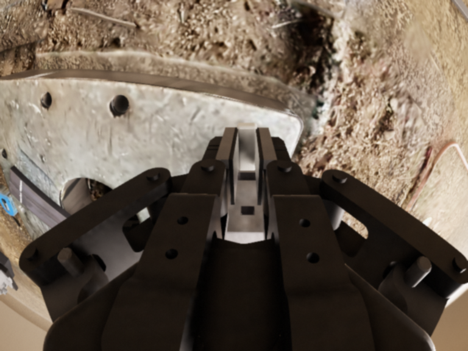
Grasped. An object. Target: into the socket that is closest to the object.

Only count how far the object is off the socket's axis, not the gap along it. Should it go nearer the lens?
No
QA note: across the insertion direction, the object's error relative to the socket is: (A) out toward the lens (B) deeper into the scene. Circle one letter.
A
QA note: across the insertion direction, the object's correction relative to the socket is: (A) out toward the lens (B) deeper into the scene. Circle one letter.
B
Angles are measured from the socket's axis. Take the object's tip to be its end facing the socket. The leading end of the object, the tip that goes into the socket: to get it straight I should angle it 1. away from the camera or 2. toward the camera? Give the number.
2
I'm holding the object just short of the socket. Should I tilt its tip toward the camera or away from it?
Toward the camera.
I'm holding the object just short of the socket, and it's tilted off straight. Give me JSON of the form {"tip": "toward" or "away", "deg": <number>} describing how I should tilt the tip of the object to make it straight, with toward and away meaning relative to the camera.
{"tip": "toward", "deg": 8}
